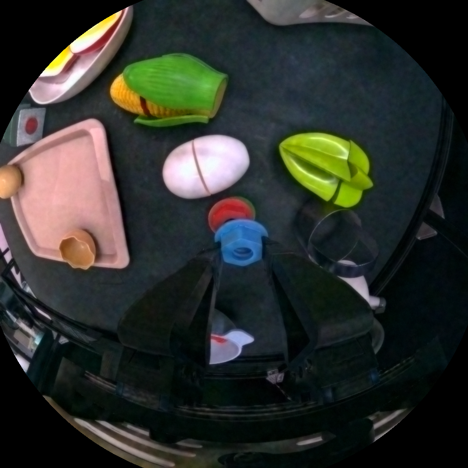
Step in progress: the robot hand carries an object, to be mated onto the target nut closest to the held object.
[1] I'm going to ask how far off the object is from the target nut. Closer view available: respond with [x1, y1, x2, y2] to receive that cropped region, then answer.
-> [180, 180, 280, 280]
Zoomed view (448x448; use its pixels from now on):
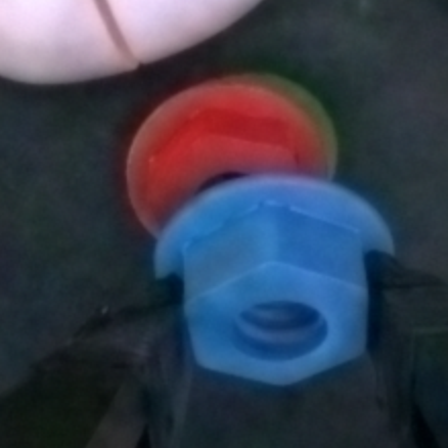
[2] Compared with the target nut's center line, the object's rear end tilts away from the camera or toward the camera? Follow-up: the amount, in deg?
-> Away, 14 degrees
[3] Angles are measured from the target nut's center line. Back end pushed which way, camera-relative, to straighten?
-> Toward the camera.
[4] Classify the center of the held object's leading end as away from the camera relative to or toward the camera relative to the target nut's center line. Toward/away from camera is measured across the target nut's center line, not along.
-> Away
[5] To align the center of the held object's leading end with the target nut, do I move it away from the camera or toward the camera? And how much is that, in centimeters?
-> Toward, 0.22 cm
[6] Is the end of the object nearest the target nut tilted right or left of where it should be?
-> right
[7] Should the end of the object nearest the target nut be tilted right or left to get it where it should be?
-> left
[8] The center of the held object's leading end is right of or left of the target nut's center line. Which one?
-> Right
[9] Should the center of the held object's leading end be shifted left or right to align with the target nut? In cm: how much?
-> Left, 0.49 cm
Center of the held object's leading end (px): (274, 259)
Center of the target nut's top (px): (232, 210)
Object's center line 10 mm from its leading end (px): (277, 314)
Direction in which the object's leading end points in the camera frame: [-0.02, -0.72, 0.70]
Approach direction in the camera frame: [-0.07, -0.51, 0.85]
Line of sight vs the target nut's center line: 29 degrees
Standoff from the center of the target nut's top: 1.24 cm
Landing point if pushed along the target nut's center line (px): (265, 217)
